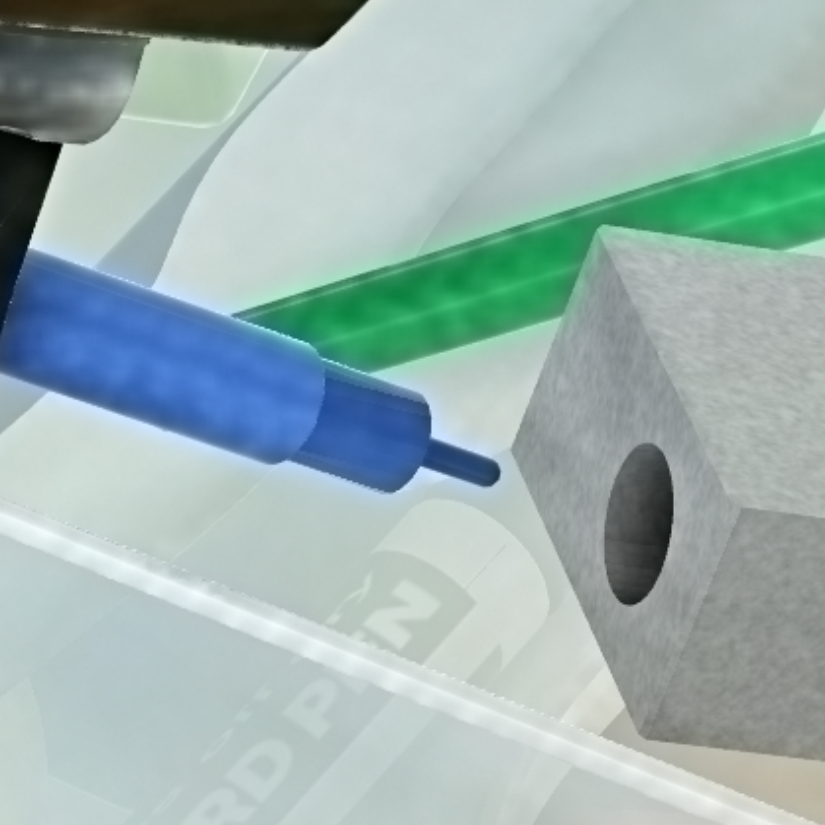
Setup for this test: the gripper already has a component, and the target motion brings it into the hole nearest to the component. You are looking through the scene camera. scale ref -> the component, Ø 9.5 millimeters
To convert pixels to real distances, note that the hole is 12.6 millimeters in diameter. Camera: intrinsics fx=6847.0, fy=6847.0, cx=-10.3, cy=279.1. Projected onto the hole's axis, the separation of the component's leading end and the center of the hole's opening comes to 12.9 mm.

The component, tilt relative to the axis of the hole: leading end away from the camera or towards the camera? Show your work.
If it were straight, the component would be seen about 67° from end-on
It's seen about 55° from end-on
Its rear end leans 67 - 55 = 12° towards the camera, so its leading end points away from the camera
Answer: away
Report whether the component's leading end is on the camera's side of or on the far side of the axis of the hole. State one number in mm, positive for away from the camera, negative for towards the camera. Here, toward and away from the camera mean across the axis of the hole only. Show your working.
Leading end at (497, 476), hole at (638, 524)
Gap along the axis ≈ 12.9 mm
Pushed straight in, it lands at (652, 497)
Its miss has a component of 10.2 px towards the camera
Scale that way ≈ 5.37 px/mm
Offset = 10.2 / 5.37 = 1.9 mm
Answer: -1.9
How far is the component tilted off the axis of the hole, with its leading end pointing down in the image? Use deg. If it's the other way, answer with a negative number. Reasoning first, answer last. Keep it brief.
Leading end at (497, 476)
30 mm back along its center line: (179, 366)
If it were straight, that would be at (126, 426)
The difference has a component of 65.5 px up in the image
At about 13.56 px/mm, that's 65.5 / 13.56 = 4.8 mm
Its rear end leans asin(4.8 / 30) = 9° that way, so its leading end points down in the image
Answer: 9
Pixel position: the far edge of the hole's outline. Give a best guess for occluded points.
(605, 519)
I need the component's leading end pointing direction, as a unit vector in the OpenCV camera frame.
[0.82, 0.28, 0.51]
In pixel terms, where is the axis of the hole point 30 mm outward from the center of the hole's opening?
(274, 475)
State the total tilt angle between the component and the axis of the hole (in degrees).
16 degrees
